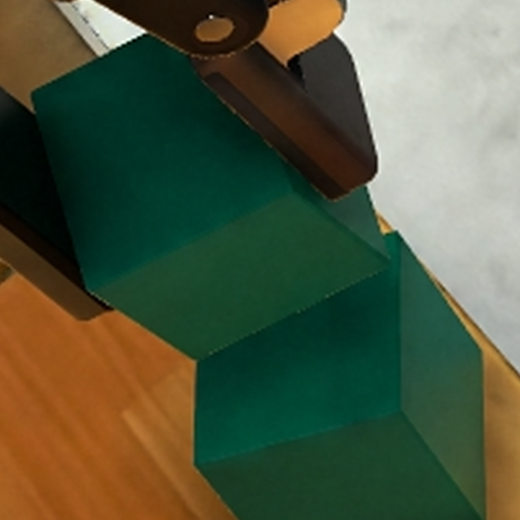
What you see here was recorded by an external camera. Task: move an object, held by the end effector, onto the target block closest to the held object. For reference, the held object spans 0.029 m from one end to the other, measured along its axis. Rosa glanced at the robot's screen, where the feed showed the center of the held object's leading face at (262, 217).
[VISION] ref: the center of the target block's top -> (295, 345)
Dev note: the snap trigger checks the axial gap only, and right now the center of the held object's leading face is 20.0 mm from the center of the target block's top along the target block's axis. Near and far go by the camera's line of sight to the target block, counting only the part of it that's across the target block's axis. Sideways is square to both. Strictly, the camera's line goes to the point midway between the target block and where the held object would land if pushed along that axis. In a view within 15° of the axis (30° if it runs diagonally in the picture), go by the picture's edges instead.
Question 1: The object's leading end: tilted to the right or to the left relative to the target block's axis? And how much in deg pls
right, 9°
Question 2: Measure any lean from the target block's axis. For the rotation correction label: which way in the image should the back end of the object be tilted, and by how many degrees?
Right, 9°
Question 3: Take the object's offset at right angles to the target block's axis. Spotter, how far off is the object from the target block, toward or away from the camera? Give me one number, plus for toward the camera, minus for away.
-2.2 mm
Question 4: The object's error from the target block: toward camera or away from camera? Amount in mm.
Away from camera, 2.2 mm.
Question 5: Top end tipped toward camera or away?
toward
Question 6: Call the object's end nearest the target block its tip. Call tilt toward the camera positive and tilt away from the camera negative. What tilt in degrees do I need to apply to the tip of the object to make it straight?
+13°
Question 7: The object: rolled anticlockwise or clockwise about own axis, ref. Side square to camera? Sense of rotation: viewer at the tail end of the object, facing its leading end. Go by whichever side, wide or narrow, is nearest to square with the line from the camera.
clockwise
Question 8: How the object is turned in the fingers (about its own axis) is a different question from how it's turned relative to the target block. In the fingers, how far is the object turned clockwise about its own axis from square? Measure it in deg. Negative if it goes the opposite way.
-1
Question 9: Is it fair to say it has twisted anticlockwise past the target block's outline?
Yes
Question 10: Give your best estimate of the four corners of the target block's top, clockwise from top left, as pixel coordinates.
(194, 283), (398, 226), (400, 411), (189, 467)
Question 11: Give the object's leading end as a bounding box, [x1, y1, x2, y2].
[135, 71, 394, 364]
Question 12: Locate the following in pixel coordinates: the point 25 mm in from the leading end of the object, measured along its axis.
(172, 150)
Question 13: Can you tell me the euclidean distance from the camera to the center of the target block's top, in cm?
59.2 cm
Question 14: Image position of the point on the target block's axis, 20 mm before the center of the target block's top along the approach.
(228, 257)
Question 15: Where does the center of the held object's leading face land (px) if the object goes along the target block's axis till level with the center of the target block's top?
(328, 305)
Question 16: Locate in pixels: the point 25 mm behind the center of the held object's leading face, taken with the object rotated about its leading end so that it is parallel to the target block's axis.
(176, 99)
